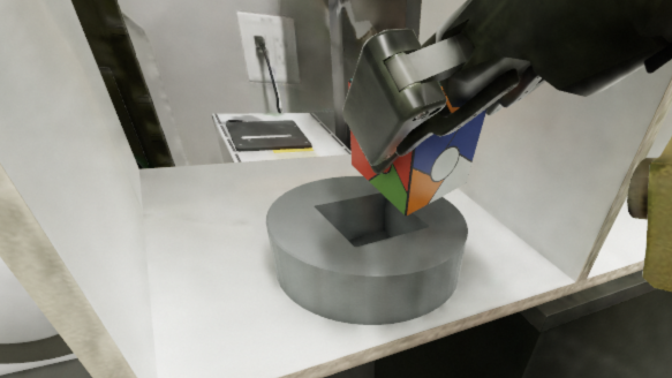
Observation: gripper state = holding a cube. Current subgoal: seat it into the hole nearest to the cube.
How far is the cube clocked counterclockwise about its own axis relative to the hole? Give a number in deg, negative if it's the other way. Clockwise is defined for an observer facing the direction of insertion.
+8
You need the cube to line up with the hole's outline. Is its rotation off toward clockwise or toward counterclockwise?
It's off toward counterclockwise.
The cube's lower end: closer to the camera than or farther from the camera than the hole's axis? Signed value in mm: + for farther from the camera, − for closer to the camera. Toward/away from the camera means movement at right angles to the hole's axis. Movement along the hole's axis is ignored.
+16
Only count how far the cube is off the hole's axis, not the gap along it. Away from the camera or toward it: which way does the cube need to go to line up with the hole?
toward
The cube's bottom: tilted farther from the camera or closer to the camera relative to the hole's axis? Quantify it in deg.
Farther, 17°
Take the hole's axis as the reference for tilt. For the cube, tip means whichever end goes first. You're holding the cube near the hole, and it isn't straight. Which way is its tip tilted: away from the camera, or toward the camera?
away
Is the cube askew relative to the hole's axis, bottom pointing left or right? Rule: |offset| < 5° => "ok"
ok
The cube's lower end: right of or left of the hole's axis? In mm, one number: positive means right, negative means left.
+25
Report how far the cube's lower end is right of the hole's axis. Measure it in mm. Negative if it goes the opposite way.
+25
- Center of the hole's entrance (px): (371, 216)
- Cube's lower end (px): (409, 174)
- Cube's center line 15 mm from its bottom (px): (412, 156)
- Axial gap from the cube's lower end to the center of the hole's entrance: 26 mm
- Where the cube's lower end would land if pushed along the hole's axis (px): (407, 208)
